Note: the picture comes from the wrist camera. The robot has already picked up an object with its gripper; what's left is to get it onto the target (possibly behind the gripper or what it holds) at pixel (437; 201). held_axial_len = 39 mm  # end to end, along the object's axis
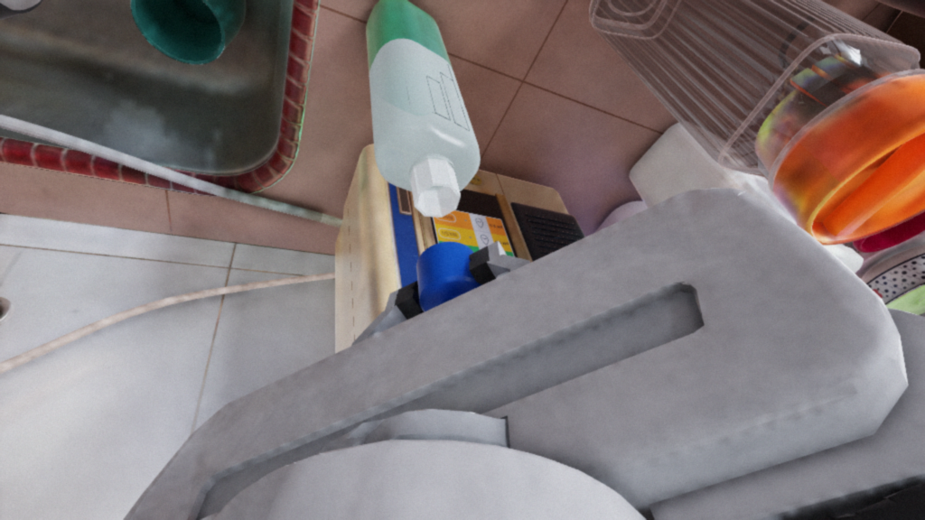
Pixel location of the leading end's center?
(446, 264)
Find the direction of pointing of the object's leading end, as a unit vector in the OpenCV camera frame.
[-0.14, -0.66, 0.74]
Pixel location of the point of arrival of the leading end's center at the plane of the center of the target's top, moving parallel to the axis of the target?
(437, 219)
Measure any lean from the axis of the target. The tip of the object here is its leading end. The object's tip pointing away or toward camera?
away
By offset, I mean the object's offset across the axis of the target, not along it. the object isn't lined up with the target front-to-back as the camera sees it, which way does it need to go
forward, toward the camera
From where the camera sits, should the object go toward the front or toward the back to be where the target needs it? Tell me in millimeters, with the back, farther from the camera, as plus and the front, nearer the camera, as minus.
-12.9 mm
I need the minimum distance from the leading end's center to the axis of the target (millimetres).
13.0
